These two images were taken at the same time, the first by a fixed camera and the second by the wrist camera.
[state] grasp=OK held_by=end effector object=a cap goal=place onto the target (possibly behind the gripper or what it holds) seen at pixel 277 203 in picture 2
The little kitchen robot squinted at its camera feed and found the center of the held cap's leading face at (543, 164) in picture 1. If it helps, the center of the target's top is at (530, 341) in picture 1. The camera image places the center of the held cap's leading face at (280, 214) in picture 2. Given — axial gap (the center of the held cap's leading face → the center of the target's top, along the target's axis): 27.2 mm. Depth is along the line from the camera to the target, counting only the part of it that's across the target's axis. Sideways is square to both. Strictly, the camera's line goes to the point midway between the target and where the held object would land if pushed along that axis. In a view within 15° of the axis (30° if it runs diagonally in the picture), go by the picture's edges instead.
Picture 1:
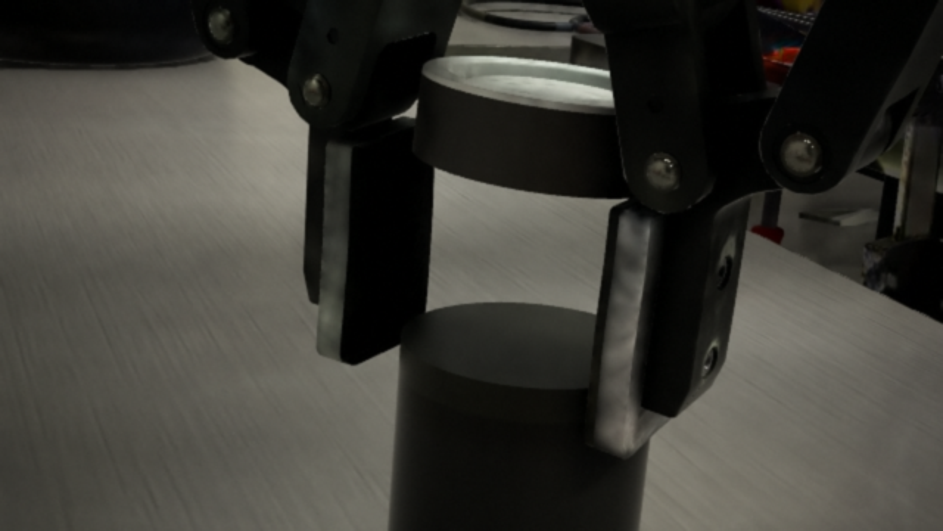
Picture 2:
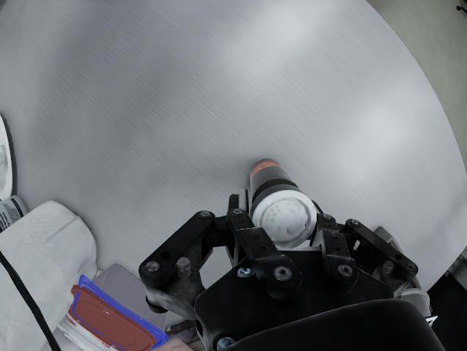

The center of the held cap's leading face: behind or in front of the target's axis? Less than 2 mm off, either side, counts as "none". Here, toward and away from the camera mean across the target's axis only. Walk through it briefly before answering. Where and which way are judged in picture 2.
Picture 2: leading end at (280, 214), target at (277, 203)
Picture 1: leading end at (543, 164), target at (530, 341)
Let g be the gap along the axis, d the offset away from picture 2's camera, and s the offset to the right in picture 2
s ≈ -0.4 mm
In picture 2 it looks 7.2 mm out along the axis: 0.42 g + 0.91 d = 7.2
In picture 1 it looks 27.2 mm out along the axis: 0.95 g - 0.32 d - 0.01 s = 27.2
Solving: g = 27.1 mm, d = -4.6 mm
Final answer: In front

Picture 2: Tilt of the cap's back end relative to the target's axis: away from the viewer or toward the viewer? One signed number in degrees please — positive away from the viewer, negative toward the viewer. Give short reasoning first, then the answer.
If it were straight, the cap would be seen about 28° from end-on
It's seen about 28° from end-on
Its back end leans 28 - 28 = 0°
Final answer: 0

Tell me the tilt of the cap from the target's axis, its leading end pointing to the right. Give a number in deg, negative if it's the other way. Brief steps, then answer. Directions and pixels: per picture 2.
Leading end at (280, 214)
10 mm back along its center line: (284, 220)
If it were straight, that would be at (283, 221)
The difference has a component of 0.9 px to the right
At about 1.65 px/mm, that's 0.9 / 1.65 = 0.5 mm
Its back end leans asin(0.5 / 10) = 3° that way, so its leading end points to the left
Final answer: -3
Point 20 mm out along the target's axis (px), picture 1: (540, 217)
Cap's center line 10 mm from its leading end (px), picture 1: (552, 99)
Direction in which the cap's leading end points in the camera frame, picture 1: [-0.12, 0.95, 0.28]
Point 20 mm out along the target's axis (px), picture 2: (281, 214)
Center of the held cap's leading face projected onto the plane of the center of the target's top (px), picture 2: (275, 198)
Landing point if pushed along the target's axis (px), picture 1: (529, 332)
